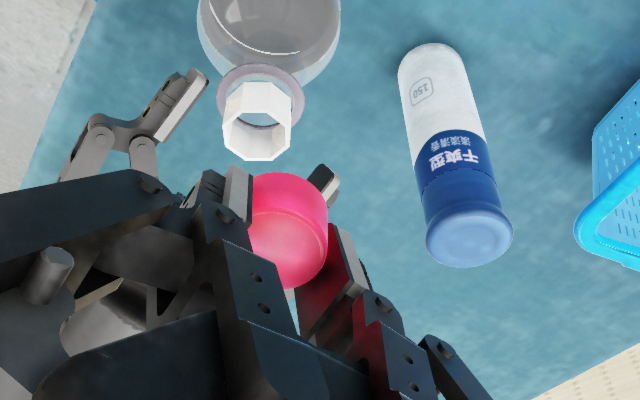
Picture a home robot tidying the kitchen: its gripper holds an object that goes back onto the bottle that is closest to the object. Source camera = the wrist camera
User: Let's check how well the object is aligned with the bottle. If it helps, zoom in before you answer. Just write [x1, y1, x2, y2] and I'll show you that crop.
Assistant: [160, 50, 450, 340]
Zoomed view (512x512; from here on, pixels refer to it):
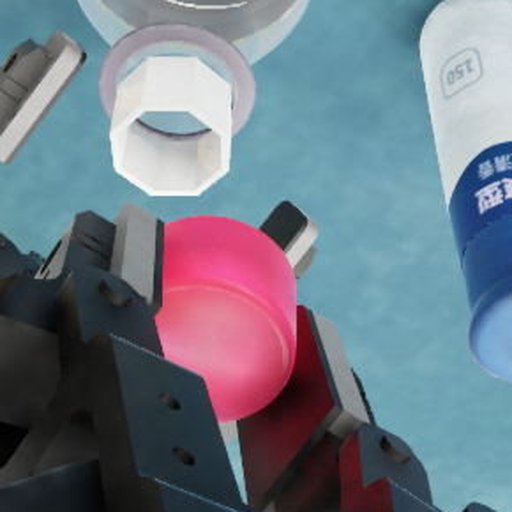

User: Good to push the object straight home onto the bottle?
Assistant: Not yet. Tilt the object's back end 3° right and 13° away from the camera, pivoting on its leading end. Shift the object 9.6 mm left. Then push it straight on.
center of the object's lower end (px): (210, 290)
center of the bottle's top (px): (170, 152)
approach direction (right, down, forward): [0.00, -0.71, 0.70]
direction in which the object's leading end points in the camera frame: [0.02, -0.52, 0.85]

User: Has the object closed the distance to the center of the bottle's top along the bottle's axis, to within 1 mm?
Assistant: no
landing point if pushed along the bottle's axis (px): (219, 157)
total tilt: 14°
